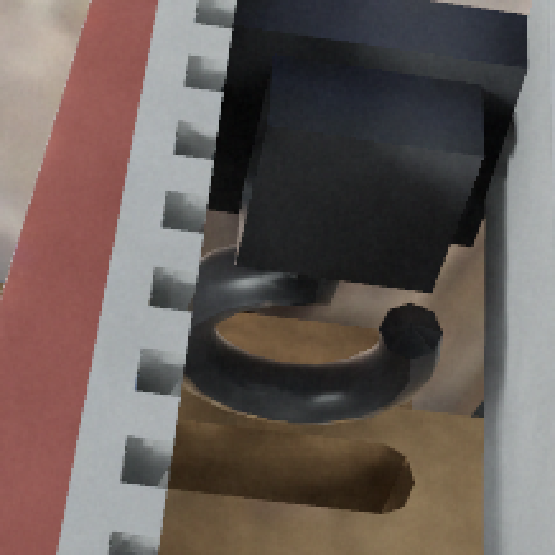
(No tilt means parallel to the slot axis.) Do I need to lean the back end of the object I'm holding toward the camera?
Yes.
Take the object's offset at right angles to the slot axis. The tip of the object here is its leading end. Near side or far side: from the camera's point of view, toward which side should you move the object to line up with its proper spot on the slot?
Near side
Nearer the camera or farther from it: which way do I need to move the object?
Nearer the camera.
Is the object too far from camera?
Yes
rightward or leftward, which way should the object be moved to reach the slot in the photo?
rightward
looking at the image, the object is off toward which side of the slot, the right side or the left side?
the left side
